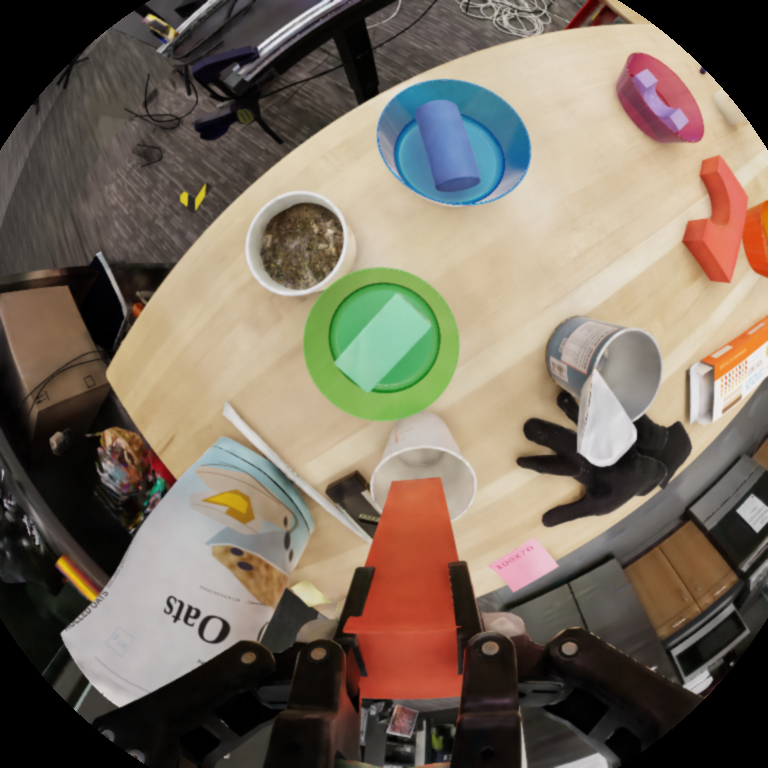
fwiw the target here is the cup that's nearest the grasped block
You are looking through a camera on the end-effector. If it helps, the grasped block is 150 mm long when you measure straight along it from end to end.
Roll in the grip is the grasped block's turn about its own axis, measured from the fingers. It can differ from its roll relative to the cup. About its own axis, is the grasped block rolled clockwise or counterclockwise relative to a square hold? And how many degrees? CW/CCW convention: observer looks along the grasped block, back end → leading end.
1° clockwise
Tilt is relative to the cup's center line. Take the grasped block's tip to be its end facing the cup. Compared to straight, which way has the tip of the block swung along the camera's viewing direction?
Away from the camera
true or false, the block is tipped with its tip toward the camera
false
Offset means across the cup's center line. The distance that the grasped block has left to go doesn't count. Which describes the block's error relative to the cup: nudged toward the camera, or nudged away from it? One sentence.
It's nudged away from the camera.
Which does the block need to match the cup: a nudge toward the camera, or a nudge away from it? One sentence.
It needs a nudge toward the camera.
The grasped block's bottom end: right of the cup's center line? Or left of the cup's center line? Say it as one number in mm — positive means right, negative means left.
-4.2
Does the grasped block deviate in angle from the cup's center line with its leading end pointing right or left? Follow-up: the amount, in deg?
1° right
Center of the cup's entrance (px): (423, 492)
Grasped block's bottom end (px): (418, 502)
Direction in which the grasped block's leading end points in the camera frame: [0.11, 0.01, 0.99]
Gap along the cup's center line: 5.8 mm
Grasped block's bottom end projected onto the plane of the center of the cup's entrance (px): (418, 497)
